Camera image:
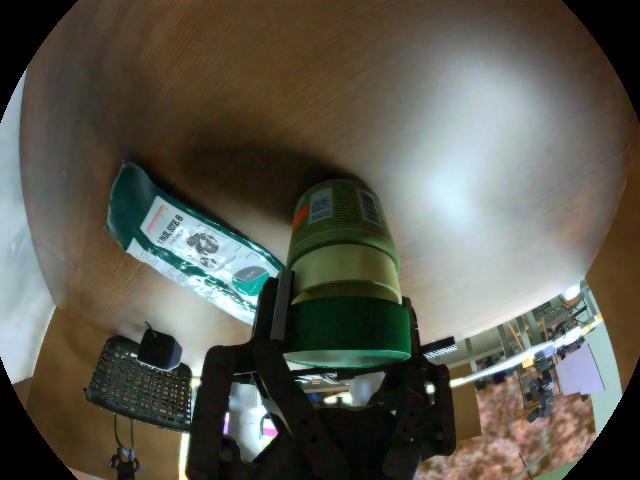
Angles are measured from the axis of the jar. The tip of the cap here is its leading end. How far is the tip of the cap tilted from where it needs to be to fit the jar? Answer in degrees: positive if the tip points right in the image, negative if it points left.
+3°
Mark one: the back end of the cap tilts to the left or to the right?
left
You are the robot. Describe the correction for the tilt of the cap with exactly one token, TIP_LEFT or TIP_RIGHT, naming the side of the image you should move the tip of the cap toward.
TIP_LEFT
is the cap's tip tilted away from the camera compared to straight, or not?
no
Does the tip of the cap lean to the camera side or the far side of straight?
It leans to the camera side, by 5°.
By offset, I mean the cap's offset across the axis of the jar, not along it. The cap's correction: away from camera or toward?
Toward the camera.
